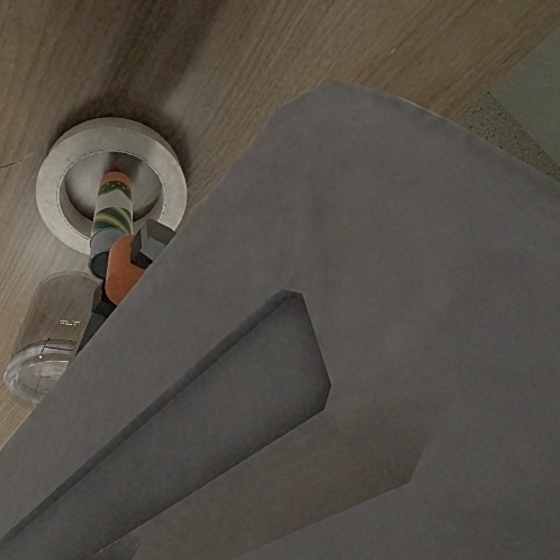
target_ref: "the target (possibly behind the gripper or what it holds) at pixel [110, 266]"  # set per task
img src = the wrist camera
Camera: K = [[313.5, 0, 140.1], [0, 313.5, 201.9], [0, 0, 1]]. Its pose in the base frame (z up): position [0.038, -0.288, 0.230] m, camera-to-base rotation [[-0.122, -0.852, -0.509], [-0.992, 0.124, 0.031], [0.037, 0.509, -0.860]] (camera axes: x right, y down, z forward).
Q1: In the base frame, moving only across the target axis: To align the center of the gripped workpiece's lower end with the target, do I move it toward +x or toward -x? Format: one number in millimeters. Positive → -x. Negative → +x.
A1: 11.9

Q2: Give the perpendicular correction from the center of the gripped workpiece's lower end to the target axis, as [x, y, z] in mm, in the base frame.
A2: [-11.9, 15.5, 0.0]

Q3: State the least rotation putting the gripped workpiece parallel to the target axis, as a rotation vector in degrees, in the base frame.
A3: [2, -2, 0]

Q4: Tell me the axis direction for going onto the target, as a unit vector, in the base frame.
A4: [0.00, 0.00, -1.00]

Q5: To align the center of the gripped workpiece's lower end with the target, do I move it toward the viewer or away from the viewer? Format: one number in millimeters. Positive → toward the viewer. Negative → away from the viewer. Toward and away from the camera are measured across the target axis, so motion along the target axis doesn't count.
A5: -14.3

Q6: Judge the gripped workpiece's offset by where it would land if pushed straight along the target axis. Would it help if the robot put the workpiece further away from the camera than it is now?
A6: Yes

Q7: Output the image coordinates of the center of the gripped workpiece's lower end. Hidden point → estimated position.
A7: (135, 255)

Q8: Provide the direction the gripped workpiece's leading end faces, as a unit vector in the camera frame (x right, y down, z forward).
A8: [0.00, -0.48, 0.88]

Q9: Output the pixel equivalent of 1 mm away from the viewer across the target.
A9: 1.4

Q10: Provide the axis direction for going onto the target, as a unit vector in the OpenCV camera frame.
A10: [-0.04, -0.51, 0.86]

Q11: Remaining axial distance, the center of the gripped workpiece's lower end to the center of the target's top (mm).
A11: 7.4 mm

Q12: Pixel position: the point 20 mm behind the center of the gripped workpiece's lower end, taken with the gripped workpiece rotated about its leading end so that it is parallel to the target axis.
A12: (136, 284)

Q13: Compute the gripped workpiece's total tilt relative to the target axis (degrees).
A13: 3 deg
